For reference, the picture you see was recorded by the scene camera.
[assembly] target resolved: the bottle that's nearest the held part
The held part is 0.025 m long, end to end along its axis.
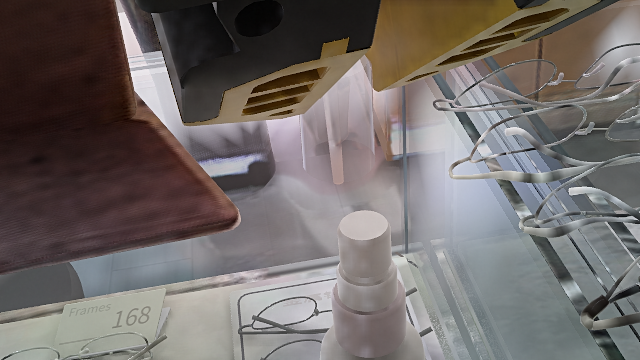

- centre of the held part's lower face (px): x=338, y=160
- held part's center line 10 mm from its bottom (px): x=336, y=123
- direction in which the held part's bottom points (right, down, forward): [0.06, 0.79, 0.61]
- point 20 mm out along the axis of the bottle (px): x=358, y=153
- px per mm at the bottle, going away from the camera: 2.6
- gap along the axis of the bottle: 18.2 mm
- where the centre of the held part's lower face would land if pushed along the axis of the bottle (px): x=344, y=224
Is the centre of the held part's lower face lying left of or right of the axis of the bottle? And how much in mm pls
4.6 mm left
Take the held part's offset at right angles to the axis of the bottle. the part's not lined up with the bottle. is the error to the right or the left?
to the left
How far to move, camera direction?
0.8 mm toward the camera.
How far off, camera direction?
0.8 mm too far from the camera.
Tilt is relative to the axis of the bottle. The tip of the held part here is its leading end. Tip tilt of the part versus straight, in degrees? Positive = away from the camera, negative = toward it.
+4°
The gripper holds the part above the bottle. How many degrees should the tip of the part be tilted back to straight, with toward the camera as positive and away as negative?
+4°
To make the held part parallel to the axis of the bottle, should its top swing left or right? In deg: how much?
1° left
